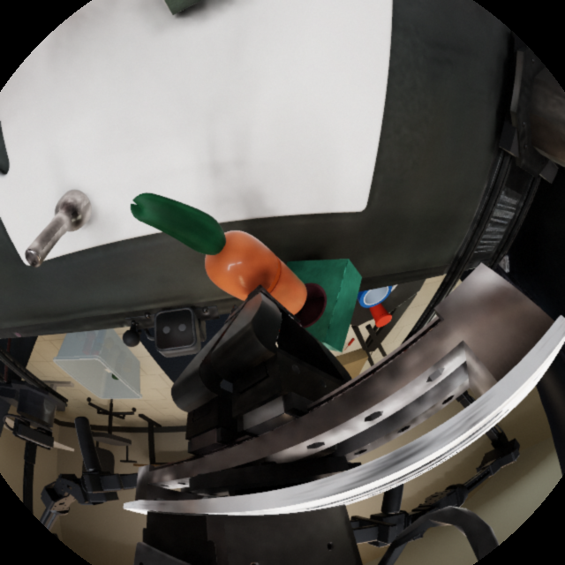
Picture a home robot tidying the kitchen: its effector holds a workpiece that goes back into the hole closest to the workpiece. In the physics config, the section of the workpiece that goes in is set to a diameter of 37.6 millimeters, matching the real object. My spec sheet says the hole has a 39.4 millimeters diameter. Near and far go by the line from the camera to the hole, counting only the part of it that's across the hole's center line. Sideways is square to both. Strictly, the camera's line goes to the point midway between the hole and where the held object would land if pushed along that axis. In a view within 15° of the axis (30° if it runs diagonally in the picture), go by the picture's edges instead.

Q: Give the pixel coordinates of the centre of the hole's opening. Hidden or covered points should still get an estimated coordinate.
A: [304, 305]

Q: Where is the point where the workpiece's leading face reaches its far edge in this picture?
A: [276, 288]

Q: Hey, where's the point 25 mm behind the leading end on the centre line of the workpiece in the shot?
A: [269, 285]

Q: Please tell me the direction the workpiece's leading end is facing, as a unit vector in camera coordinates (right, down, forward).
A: [0.56, 0.42, 0.71]

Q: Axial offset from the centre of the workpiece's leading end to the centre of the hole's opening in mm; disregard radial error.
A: 18 mm

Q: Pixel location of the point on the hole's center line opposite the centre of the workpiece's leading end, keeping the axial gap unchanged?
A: [292, 296]

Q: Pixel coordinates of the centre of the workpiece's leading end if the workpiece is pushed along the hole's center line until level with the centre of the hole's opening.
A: [300, 306]

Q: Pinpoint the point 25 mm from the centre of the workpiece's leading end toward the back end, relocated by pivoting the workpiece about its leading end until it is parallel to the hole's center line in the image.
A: [268, 283]

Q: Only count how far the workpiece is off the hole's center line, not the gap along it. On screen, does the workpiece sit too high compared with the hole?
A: No

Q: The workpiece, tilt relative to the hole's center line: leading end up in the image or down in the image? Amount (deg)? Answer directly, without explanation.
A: 1.1° up

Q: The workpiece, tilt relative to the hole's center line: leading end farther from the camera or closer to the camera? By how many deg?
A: 4.9° farther
